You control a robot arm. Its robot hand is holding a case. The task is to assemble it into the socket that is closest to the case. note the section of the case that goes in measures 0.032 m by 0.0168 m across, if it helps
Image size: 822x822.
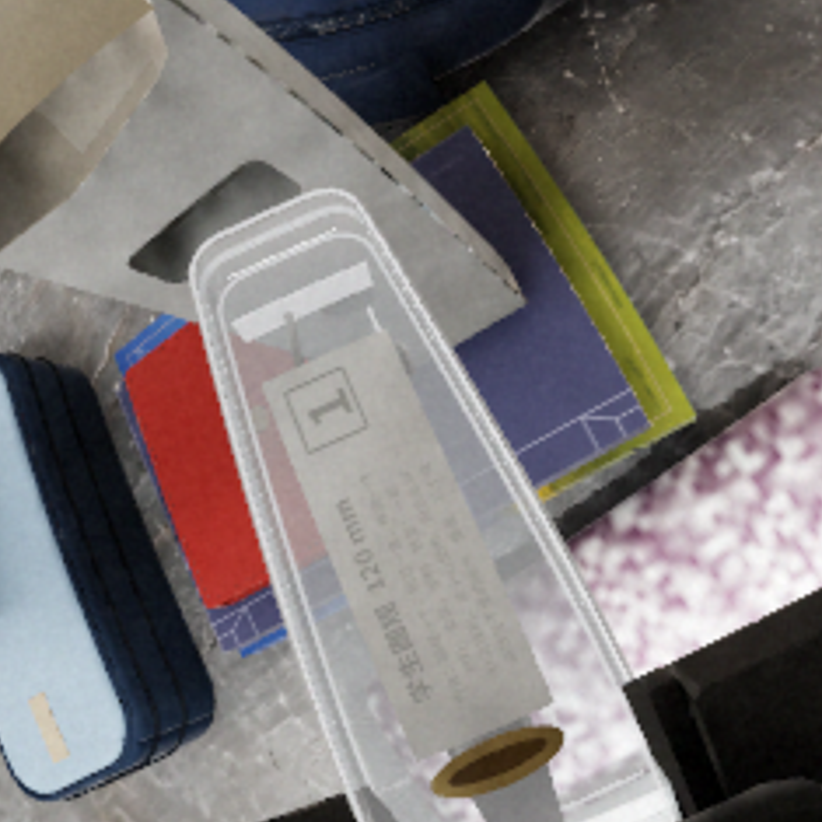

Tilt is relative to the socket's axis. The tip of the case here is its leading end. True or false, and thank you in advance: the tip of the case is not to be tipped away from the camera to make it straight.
True

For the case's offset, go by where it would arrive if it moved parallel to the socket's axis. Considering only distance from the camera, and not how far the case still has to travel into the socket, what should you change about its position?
Move it farther from the camera

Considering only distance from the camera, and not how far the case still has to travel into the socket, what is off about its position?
It is too close to the camera

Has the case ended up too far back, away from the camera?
No

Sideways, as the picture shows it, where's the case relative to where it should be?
Too far right

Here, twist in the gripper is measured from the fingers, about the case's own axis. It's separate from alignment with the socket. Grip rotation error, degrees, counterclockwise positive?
-10°

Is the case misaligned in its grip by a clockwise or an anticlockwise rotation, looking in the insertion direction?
Clockwise

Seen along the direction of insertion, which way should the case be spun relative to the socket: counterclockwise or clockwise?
It should be spun counterclockwise.

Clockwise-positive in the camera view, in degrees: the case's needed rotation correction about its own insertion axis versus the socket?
-21°
